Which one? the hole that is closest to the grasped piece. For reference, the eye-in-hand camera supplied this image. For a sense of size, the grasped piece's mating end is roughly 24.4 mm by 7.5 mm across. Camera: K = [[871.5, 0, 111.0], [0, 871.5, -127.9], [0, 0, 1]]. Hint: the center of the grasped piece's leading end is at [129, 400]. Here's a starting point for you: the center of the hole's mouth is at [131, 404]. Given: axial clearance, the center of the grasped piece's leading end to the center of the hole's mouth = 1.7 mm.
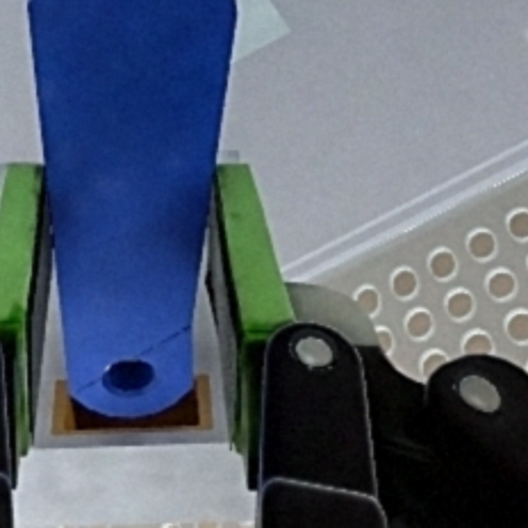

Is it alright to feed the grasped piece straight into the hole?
No. Tilt the grasped piece's rear end 5 deg to the left and 3 deg further from the camera, pivoting on its leading end. Turn it 3 deg clockwise, as seen from its rear end. Then guide it straight in.

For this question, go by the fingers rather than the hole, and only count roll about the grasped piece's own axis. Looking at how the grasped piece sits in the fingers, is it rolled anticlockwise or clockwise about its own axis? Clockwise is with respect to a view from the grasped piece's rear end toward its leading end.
anticlockwise
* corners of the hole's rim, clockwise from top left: [67, 383], [196, 378], [200, 425], [63, 430]
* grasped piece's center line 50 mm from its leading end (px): [130, 217]
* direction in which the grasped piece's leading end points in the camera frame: [0.01, 0.90, 0.43]
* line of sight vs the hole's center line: 36 deg
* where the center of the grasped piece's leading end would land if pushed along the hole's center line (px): [130, 405]
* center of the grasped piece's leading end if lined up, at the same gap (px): [131, 398]
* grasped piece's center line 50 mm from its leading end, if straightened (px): [106, 207]
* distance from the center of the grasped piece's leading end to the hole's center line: 0.4 mm
